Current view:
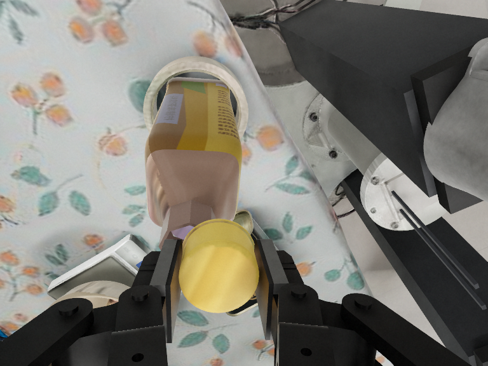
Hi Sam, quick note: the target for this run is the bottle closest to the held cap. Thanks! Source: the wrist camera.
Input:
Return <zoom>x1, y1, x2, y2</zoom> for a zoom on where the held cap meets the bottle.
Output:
<zoom>100, 140, 290, 330</zoom>
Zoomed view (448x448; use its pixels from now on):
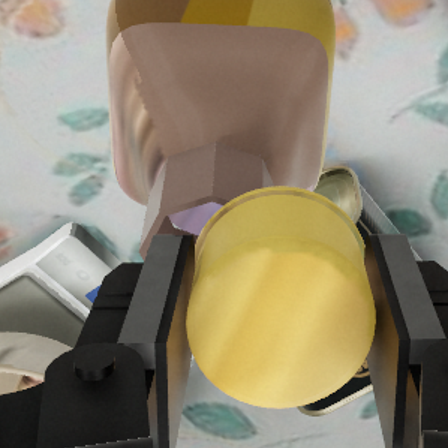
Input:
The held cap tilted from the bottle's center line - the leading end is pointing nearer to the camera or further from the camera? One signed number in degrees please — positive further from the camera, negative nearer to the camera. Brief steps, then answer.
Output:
If it were straight, the held cap would be seen about 41° from end-on
It's seen about 25° from end-on
Its rear end leans 41 - 25 = 16° nearer to the camera, so its leading end points further from the camera
=> 16
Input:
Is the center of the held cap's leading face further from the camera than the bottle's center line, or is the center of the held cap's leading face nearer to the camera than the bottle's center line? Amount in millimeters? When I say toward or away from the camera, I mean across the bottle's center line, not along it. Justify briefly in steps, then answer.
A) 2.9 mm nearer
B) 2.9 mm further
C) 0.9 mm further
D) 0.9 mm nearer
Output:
Leading end at (280, 268), bottle at (211, 253)
Gap along the axis ≈ 5.6 mm
Pushed straight on, it lands at (279, 249)
Its miss has a component of 3.6 px nearer to the camera
Scale that way ≈ 4.11 px/mm
Offset = 3.6 / 4.11 = 0.9 mm
=> D
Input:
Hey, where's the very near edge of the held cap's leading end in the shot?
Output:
(282, 185)
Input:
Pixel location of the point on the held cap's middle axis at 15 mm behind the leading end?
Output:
(281, 307)
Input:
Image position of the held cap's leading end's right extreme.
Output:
(367, 268)
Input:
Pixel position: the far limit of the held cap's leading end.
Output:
(277, 347)
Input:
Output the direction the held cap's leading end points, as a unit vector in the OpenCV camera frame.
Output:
[-0.08, -0.24, 0.97]
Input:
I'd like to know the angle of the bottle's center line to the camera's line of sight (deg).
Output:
40°
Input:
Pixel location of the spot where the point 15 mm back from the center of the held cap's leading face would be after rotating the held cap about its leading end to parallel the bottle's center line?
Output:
(282, 327)
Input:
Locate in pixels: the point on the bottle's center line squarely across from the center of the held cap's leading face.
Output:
(209, 273)
